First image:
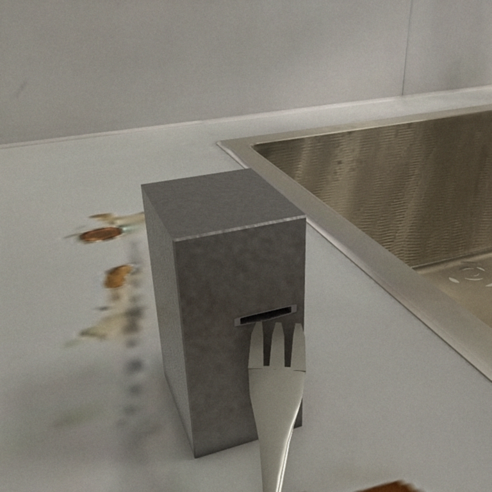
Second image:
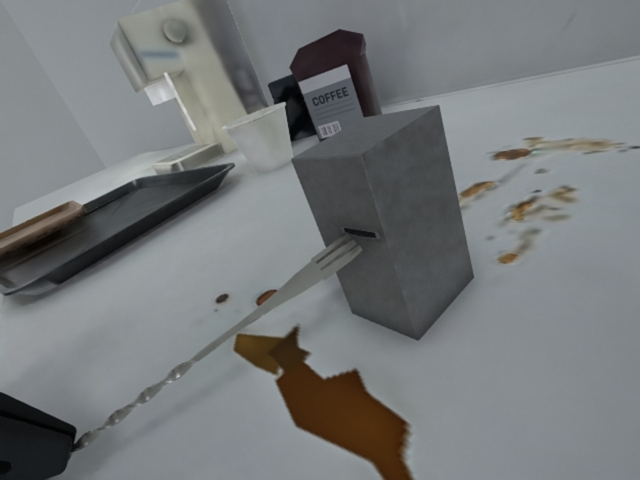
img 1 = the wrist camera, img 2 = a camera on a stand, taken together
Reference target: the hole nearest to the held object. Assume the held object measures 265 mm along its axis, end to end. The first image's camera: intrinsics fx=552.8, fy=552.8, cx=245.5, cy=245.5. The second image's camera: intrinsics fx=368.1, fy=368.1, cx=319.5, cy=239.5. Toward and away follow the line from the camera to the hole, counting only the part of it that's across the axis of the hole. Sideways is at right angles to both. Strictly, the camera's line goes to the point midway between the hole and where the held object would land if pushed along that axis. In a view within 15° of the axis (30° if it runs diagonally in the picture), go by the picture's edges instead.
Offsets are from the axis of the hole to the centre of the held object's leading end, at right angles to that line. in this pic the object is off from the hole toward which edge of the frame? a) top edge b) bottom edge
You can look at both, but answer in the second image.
b

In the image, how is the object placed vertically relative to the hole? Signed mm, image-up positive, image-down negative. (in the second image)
-1 mm

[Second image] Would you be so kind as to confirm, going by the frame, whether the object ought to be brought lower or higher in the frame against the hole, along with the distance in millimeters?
Higher, 1 mm

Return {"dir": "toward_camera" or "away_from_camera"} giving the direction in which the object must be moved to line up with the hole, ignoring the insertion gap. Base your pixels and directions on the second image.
{"dir": "away_from_camera"}

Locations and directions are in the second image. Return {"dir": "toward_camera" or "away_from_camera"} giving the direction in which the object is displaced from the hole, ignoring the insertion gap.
{"dir": "toward_camera"}

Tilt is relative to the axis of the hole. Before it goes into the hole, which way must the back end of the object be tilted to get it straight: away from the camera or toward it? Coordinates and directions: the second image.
The back end must be tilted 27° toward the camera.
